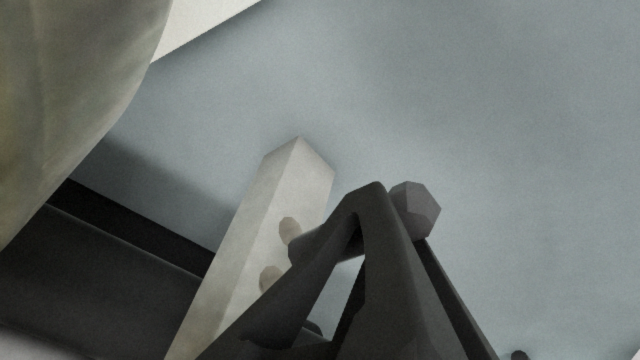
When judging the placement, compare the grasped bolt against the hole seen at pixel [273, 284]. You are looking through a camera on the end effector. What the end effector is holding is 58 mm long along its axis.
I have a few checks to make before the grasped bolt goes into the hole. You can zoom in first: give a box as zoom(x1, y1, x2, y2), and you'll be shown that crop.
zoom(90, 30, 420, 360)
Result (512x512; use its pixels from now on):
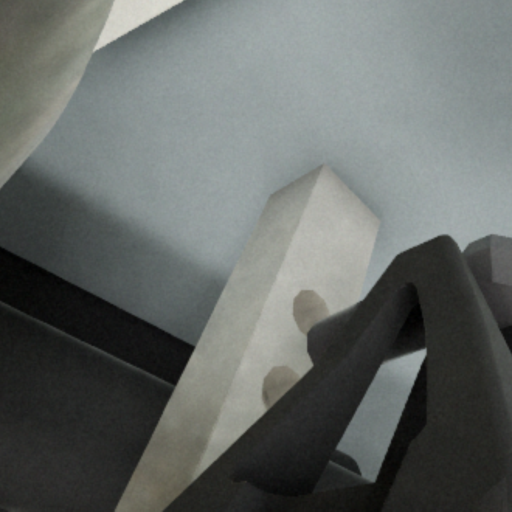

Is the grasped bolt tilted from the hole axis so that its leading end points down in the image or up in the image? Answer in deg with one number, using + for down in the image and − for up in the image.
+3

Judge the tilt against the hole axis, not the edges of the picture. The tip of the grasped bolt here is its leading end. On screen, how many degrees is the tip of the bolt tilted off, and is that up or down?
3°, down

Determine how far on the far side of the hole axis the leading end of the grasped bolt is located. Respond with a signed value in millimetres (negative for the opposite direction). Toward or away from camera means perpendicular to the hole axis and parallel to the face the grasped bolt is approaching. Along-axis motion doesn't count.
-10.7

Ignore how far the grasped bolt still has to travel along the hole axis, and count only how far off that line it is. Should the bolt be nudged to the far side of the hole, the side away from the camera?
Yes

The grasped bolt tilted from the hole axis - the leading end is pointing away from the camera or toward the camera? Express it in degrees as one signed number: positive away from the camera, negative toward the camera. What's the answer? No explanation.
-3

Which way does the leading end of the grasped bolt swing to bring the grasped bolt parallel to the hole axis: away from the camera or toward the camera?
away

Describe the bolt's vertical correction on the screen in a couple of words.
Move it down

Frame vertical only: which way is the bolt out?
Toward the top
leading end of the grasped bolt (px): [328, 350]
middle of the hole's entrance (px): [284, 394]
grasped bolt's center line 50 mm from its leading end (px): [501, 279]
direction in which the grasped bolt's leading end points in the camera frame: [-0.75, 0.40, 0.52]
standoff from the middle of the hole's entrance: 31.2 mm
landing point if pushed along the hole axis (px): [250, 376]
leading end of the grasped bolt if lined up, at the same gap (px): [362, 372]
